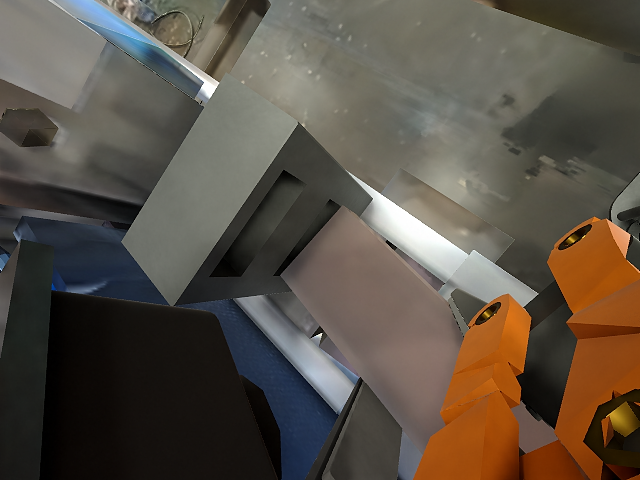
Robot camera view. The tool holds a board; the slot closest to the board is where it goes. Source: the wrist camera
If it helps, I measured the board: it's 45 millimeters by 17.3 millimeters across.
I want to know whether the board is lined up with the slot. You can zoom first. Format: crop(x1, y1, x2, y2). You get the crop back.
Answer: crop(230, 120, 520, 410)
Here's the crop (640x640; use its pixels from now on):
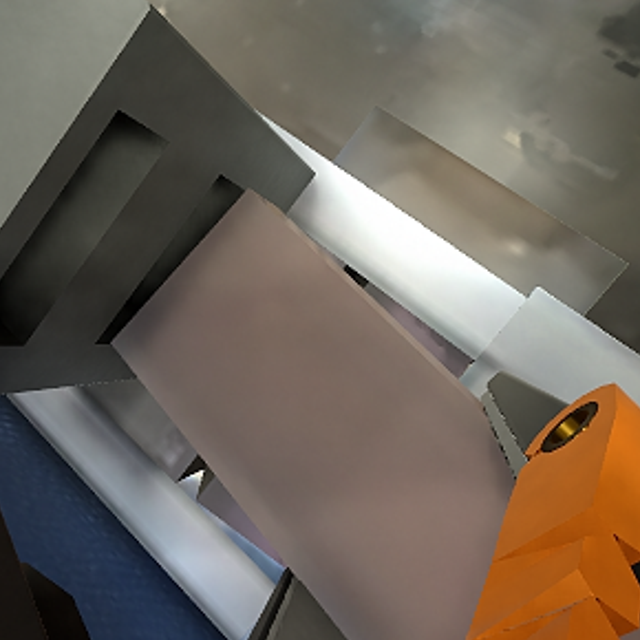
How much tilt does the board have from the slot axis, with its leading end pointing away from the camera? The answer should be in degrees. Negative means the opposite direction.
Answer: 2
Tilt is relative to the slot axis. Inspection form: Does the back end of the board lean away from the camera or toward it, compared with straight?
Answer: The back end leans 2° toward the camera.
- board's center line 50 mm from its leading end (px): [355, 448]
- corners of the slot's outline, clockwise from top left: [220, 174], [247, 191], [133, 343], [94, 344]
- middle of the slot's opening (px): [173, 265]
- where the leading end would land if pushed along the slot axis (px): [179, 259]
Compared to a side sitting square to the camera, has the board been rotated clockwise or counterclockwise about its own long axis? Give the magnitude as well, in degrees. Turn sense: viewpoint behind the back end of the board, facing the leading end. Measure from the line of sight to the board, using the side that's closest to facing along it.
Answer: counterclockwise, 14 deg
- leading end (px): [194, 272]
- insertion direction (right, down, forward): [-0.71, -0.61, 0.36]
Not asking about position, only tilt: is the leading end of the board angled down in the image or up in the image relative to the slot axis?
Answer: up
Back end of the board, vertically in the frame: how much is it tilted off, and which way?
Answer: 6°, down
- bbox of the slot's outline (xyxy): [94, 174, 247, 344]
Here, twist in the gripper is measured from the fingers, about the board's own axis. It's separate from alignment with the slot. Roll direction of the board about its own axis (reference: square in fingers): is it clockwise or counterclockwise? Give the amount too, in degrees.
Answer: 0 deg
